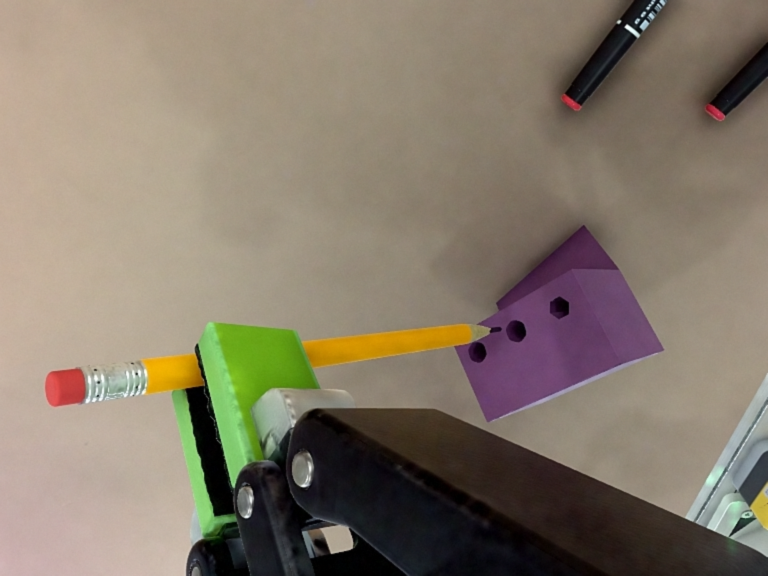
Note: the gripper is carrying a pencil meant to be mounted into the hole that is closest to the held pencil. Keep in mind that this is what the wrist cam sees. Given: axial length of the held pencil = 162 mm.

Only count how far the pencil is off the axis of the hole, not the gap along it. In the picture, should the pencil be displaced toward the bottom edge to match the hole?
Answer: Yes

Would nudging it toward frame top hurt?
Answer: Yes

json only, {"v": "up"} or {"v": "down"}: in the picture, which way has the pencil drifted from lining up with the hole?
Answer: {"v": "up"}

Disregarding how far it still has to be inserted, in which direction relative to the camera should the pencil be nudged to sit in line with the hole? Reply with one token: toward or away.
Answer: toward

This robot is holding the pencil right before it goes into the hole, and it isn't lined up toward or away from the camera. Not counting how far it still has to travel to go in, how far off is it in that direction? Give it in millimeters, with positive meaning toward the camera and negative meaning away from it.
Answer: -4.9 mm

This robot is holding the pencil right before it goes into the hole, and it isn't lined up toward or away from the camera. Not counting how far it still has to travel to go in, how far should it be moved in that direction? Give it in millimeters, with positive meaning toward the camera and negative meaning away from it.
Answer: +4.9 mm
